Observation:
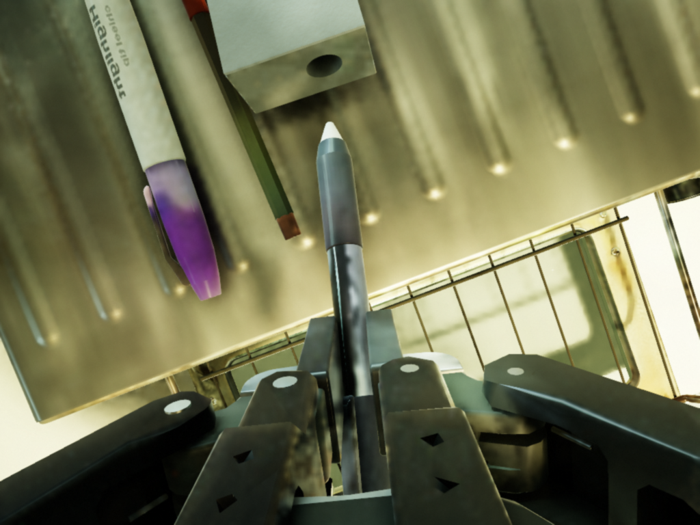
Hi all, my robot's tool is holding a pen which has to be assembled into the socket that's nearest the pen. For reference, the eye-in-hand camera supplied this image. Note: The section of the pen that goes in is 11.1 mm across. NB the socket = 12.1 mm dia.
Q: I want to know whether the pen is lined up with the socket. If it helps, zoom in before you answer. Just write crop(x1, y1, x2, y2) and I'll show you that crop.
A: crop(210, 10, 430, 230)
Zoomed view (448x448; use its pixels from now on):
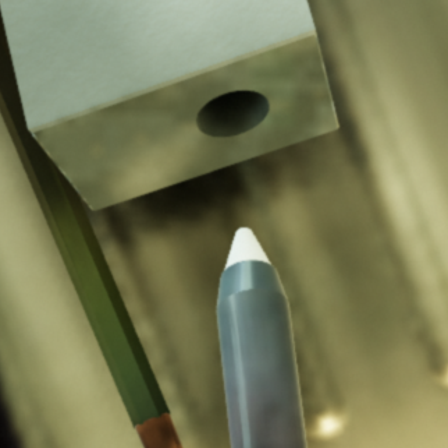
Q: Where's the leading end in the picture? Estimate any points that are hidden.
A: [243, 231]
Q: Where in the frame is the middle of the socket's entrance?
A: [232, 114]
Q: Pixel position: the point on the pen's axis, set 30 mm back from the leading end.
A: [264, 403]
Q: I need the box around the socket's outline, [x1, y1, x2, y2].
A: [196, 90, 269, 137]
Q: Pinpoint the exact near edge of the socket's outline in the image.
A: [227, 92]
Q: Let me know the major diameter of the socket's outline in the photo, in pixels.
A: 75 px
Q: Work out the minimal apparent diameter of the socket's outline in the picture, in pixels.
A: 43 px
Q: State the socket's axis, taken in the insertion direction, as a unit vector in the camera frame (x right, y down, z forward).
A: [-0.25, -0.95, 0.20]
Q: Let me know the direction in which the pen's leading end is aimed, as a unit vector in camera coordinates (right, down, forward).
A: [-0.11, -0.93, 0.34]
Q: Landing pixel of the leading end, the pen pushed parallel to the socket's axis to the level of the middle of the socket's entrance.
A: [214, 121]
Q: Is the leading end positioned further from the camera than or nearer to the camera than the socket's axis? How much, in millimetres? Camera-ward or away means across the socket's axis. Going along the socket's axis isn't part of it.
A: 0 mm
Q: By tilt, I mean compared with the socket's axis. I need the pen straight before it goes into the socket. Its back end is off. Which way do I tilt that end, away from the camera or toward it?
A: Away from the camera.
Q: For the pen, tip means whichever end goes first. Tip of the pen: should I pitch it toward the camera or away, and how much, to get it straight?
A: Toward, 9°
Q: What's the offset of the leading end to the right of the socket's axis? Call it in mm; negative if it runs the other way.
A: -3
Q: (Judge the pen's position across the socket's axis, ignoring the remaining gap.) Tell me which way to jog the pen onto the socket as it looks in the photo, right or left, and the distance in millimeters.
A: Right, 3 millimeters
